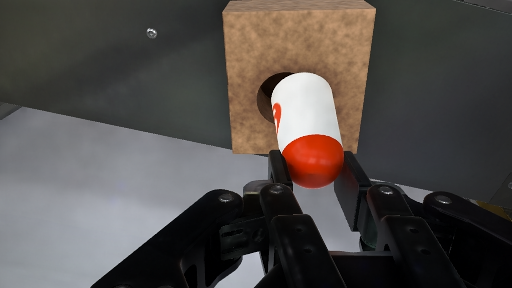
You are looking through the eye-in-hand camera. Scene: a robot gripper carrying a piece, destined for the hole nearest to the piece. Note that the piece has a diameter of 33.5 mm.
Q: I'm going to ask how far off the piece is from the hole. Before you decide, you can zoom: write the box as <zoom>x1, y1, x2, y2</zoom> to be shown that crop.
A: <zoom>160, 0, 410, 250</zoom>
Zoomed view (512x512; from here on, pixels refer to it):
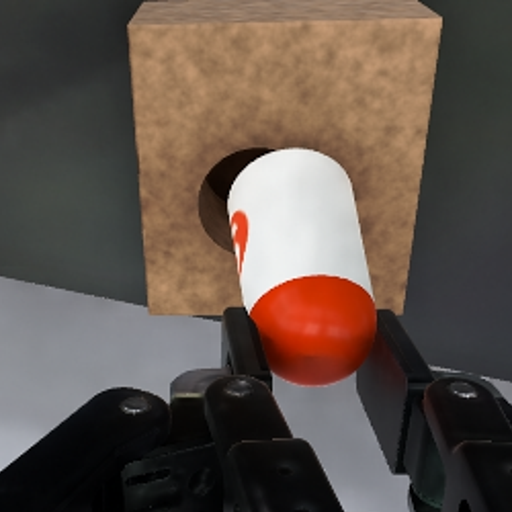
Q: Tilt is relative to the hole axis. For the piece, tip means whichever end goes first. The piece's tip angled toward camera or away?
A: toward
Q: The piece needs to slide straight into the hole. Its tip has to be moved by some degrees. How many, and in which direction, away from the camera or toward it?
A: 15 degrees, away from the camera.
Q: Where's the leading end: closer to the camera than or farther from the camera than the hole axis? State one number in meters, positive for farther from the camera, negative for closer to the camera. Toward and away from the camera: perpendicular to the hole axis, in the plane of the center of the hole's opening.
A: -0.0055
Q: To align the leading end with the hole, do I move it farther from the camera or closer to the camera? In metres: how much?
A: Farther, 0.0055 m
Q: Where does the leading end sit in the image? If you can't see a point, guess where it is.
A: (288, 195)
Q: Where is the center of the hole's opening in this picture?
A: (257, 205)
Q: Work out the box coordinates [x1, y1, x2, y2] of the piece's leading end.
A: [229, 145, 348, 240]
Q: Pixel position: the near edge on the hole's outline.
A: (249, 148)
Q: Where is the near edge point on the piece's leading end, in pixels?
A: (283, 146)
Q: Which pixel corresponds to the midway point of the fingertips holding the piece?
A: (303, 343)
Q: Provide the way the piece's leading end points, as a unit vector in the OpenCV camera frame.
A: [-0.02, -0.71, 0.70]
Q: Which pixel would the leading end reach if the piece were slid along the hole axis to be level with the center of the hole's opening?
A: (286, 183)
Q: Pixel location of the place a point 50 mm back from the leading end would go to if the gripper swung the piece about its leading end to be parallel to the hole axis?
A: (304, 286)
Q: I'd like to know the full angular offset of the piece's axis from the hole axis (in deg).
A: 15°
